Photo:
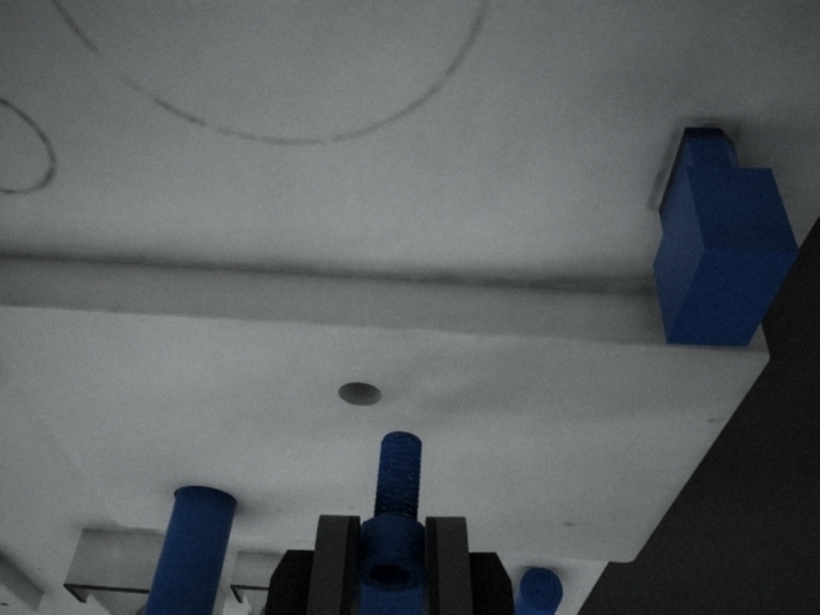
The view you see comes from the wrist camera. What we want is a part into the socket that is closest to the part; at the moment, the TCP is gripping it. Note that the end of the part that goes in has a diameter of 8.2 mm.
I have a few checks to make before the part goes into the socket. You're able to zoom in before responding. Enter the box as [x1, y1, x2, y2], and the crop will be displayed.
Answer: [230, 315, 530, 615]
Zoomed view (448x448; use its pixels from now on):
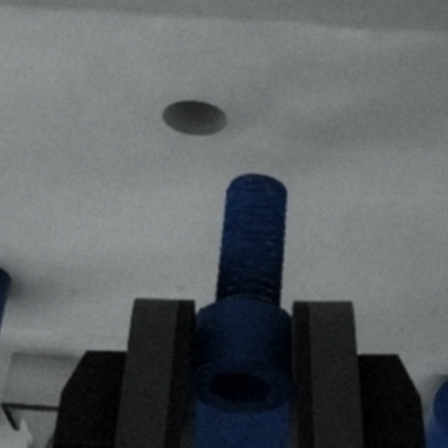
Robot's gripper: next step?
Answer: Swing the part's tail end 10° further from the camera, pivoting on its leading end. Shift the part 9.4 mm to the left and 1.5 mm nearer to the camera. Then guide it straight in.
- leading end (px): [257, 189]
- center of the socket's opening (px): [195, 119]
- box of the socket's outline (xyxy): [162, 101, 226, 136]
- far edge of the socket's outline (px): [194, 136]
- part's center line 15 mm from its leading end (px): [248, 286]
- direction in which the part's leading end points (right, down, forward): [0.06, -0.67, 0.74]
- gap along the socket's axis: 8.9 mm
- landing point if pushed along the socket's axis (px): [262, 132]
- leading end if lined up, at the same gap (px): [187, 176]
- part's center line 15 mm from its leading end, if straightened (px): [248, 295]
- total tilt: 10°
